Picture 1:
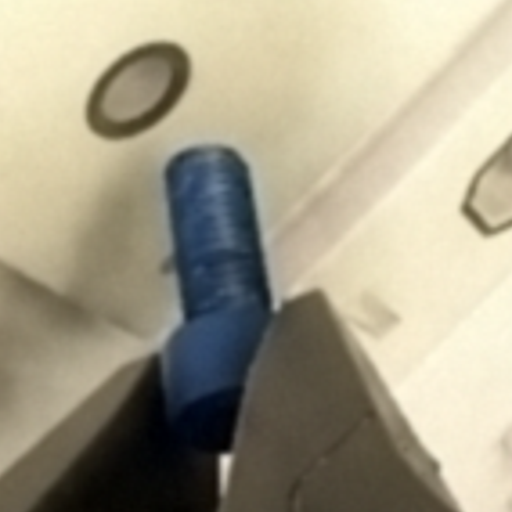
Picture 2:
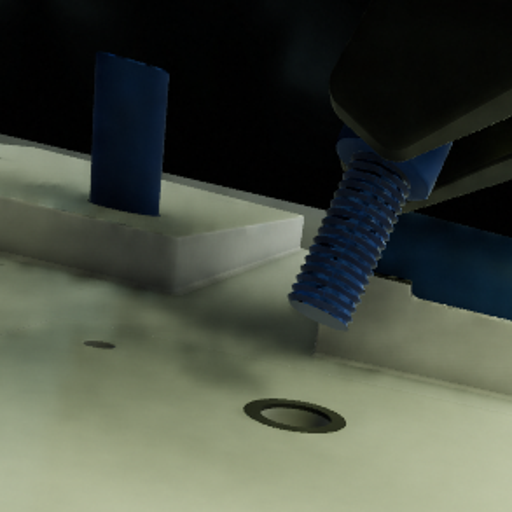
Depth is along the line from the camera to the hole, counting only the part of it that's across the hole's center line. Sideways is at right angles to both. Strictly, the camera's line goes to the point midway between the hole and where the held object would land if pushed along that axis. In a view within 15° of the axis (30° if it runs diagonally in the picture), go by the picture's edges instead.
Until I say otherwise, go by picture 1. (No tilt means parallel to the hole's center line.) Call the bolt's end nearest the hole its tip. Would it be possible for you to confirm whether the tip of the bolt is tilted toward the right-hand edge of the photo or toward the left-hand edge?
It is tilted toward the right-hand edge.
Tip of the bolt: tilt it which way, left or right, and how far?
25° to the left
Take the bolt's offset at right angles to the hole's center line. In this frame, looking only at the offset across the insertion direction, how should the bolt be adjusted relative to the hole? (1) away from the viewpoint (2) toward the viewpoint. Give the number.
1
